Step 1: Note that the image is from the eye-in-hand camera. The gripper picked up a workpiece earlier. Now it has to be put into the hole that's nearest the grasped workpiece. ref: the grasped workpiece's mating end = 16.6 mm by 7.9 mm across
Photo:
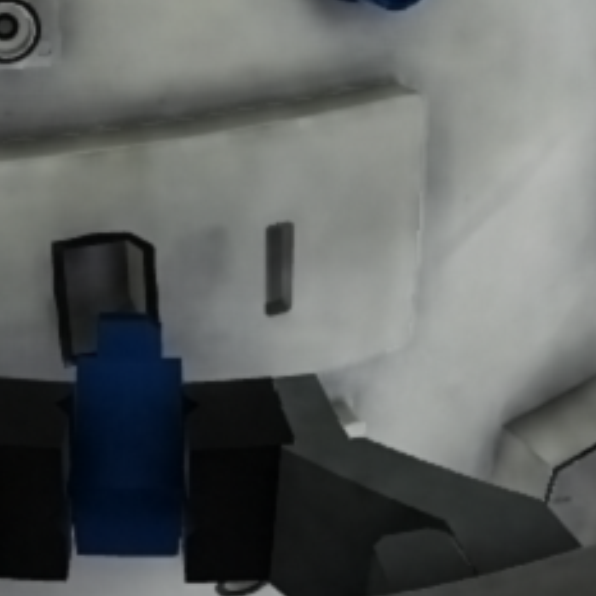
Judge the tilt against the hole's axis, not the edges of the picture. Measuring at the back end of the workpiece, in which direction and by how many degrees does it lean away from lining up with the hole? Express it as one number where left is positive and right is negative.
+20°
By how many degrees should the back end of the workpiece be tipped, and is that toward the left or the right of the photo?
20°, toward the right.
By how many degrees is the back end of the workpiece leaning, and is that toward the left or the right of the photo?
20°, toward the left.
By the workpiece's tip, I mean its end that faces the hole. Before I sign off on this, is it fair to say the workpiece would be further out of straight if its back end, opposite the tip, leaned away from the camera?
Yes
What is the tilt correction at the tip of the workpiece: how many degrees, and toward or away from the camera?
13° away from the camera
